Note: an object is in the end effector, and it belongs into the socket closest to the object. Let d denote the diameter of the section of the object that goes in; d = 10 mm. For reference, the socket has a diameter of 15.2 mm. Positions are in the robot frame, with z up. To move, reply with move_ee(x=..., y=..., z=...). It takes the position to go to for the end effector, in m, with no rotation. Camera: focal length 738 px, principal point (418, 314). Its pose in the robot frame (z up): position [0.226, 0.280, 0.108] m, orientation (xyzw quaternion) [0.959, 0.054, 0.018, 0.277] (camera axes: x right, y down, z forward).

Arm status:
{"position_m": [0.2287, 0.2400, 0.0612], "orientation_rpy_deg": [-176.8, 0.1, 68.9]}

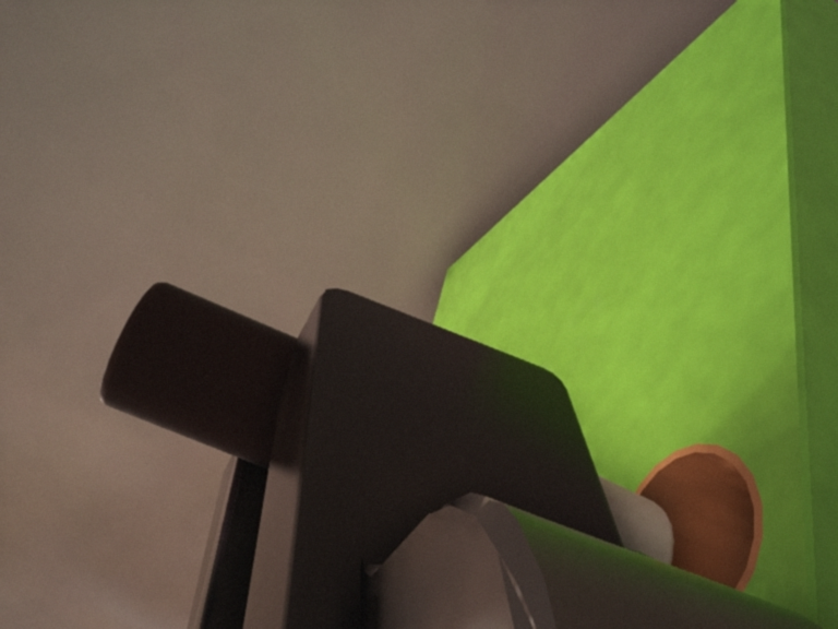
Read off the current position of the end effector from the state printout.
[0.2287, 0.2400, 0.0612]

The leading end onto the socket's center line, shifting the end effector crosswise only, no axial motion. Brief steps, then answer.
Now at [0.2287, 0.2400, 0.0612]
Move by [0.0012, 0.0027, -0.0015]
x: 0.2287 + 0.0012 = 0.2299
y: 0.2400 + 0.0027 = 0.2427
z: 0.0612 - 0.0015 = 0.0597
=> move_ee(x=0.2299, y=0.2427, z=0.0597)
